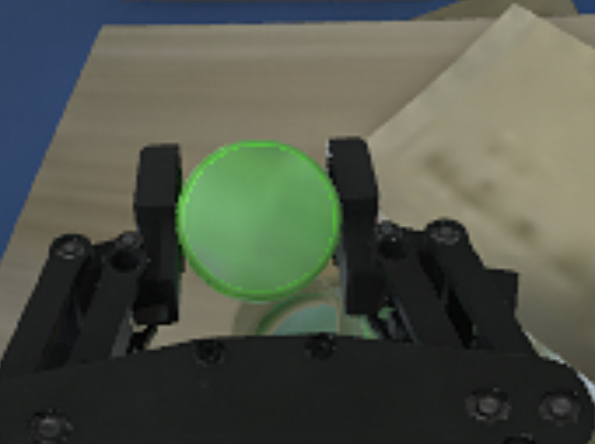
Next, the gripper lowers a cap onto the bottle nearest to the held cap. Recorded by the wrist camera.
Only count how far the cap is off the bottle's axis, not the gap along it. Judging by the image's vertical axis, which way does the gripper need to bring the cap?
Down
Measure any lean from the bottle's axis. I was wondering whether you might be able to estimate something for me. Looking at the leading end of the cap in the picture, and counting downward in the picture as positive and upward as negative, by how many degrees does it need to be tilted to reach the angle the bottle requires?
+21°
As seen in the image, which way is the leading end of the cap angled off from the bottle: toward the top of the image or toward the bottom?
top
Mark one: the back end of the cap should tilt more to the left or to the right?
left
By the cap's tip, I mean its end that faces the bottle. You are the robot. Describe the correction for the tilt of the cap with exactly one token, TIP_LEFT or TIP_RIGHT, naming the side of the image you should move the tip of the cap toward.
TIP_RIGHT
